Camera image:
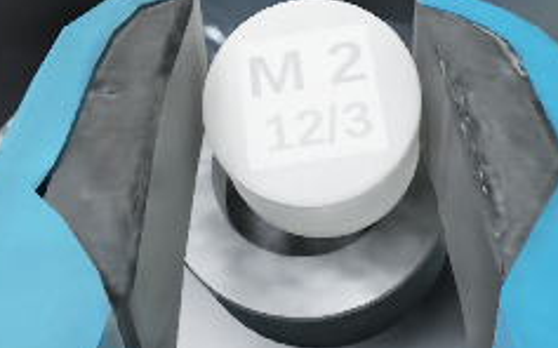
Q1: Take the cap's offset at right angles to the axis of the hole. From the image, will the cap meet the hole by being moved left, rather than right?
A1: Yes
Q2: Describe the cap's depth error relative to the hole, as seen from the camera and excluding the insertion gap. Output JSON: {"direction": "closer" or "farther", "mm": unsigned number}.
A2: {"direction": "closer", "mm": 1.9}
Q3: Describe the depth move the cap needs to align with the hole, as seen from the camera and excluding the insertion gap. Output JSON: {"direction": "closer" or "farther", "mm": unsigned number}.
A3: {"direction": "farther", "mm": 1.9}
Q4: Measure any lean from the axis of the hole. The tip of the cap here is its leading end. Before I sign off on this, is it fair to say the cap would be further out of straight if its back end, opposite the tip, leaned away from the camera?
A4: No
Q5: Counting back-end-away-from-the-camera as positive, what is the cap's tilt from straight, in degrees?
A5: -9 degrees
